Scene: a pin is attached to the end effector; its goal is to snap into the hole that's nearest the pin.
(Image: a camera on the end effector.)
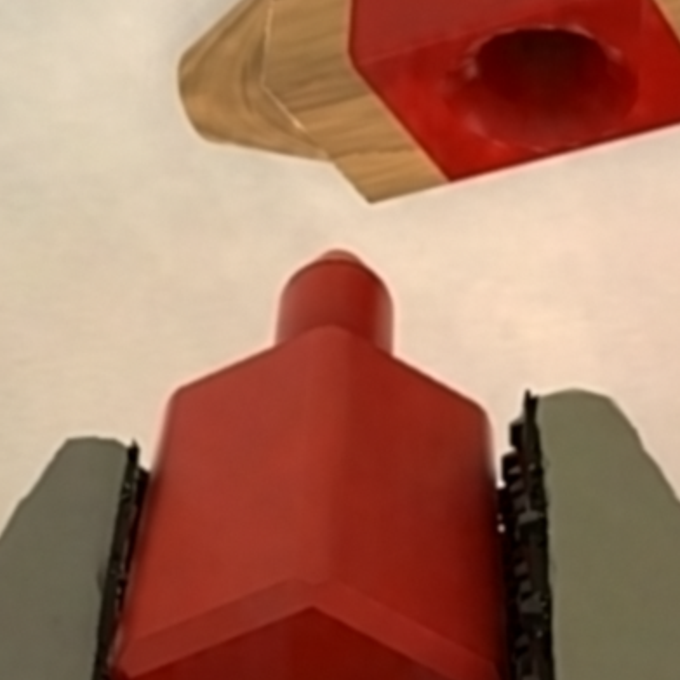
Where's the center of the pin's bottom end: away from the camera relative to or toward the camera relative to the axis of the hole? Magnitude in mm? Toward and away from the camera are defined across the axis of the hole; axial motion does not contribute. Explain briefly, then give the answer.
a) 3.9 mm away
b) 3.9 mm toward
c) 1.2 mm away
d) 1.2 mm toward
Leading end at [338, 270], hole at [540, 90]
Gap along the axis ≈ 13.7 mm
Pushed straight in, it lands at [350, 95]
Its miss has a component of 11.2 px away from the camera
Scale that way ≈ 9.28 px/mm
Offset = 11.2 / 9.28 = 1.2 mm
=> c

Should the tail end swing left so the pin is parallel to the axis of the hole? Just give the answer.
Yes

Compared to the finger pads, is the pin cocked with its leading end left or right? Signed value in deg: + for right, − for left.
1

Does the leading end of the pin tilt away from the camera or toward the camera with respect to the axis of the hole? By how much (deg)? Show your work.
If it were straight, the pin would be seen about 58° from end-on
It's seen about 29° from end-on
Its tail end leans 58 - 29 = 29° toward the camera, so its leading end points away from the camera
=> Away, 29 deg
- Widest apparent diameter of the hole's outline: 178 px
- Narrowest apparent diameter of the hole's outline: 107 px
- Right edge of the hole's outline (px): [630, 92]
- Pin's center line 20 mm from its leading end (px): [326, 451]
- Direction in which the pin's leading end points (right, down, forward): [0.06, -0.45, 0.89]
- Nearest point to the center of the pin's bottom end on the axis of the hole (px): [539, 267]
